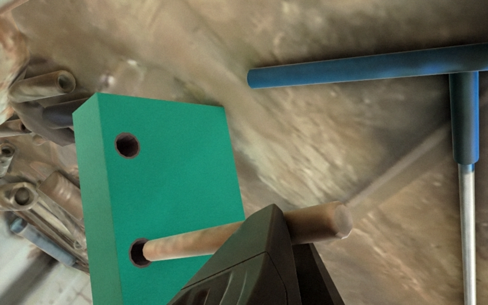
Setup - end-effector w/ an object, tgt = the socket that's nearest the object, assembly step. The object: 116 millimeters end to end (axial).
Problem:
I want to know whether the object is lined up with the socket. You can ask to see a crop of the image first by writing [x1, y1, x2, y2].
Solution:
[80, 155, 230, 305]
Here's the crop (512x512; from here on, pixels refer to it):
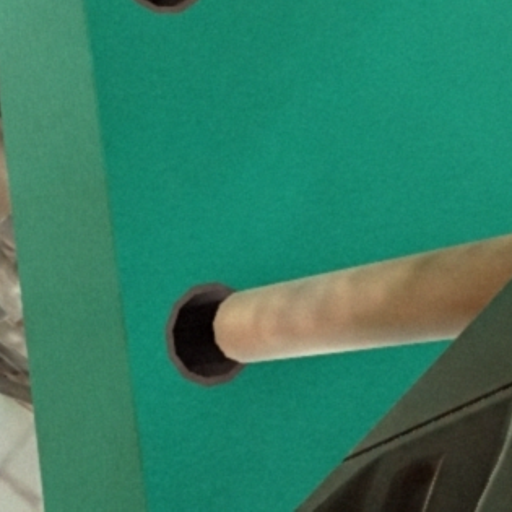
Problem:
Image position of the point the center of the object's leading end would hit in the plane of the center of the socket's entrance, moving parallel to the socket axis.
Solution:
(165, 340)
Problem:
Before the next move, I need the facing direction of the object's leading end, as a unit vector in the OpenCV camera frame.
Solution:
[-0.61, 0.26, 0.74]
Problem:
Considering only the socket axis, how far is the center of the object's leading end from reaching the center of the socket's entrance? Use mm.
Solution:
22.8 mm
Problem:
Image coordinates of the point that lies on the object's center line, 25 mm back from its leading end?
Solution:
(327, 312)
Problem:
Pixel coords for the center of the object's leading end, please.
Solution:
(243, 326)
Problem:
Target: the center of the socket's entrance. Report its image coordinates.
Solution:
(212, 333)
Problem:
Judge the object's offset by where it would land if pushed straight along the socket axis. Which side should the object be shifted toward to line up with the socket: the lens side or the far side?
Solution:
the far side
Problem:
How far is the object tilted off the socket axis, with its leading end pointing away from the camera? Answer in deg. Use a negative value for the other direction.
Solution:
6
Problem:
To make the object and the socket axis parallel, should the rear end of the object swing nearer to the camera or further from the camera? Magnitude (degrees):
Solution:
6 degrees further
